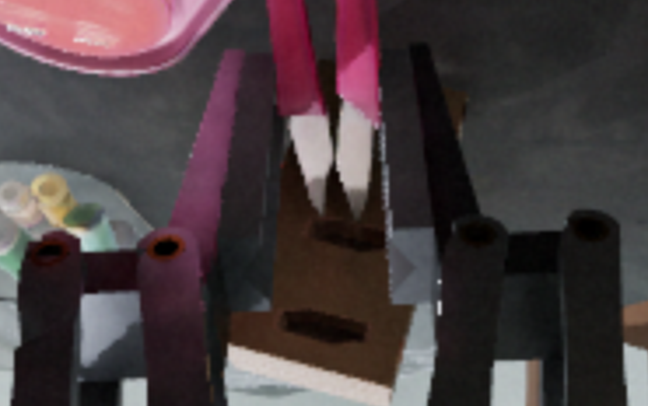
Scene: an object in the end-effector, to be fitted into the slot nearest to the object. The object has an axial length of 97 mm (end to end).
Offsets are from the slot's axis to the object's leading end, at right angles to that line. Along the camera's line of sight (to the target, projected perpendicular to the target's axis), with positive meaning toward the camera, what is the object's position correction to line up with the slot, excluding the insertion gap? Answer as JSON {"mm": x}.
{"mm": 1.8}
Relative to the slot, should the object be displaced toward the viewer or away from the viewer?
Toward the viewer
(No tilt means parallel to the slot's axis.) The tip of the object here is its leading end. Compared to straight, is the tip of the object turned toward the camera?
Yes
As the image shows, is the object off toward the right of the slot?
No
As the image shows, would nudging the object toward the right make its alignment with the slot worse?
No
